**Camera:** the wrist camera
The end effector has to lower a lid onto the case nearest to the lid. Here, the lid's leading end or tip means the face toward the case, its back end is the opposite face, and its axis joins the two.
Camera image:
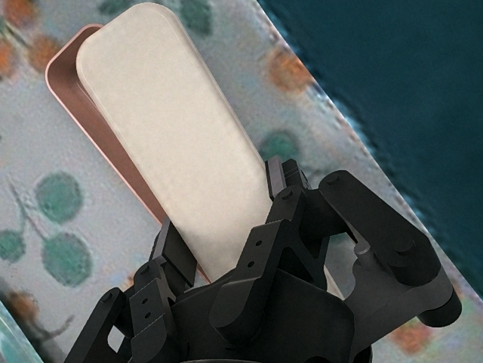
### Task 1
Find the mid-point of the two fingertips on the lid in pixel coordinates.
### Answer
[230, 204]

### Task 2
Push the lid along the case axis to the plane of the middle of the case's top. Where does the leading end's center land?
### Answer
[233, 206]

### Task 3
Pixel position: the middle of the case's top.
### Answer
[189, 198]

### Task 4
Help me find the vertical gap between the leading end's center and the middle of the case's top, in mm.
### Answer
9 mm

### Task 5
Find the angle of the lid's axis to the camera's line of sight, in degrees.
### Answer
19 degrees

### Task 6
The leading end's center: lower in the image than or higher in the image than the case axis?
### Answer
lower

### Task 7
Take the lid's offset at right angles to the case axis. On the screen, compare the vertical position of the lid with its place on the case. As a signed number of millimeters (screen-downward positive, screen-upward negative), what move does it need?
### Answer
-3 mm

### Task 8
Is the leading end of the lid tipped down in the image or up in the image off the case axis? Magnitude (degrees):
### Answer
up, 1 degree

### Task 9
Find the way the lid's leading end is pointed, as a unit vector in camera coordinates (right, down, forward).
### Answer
[0.09, -0.24, 0.97]

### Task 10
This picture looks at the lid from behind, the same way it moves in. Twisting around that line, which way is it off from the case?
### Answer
Clockwise.

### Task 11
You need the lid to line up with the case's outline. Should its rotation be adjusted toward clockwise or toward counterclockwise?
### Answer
It should be adjusted toward counterclockwise.

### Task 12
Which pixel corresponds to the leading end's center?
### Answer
[230, 211]

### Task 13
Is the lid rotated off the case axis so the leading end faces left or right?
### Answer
left

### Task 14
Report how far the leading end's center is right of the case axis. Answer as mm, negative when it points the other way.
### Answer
23
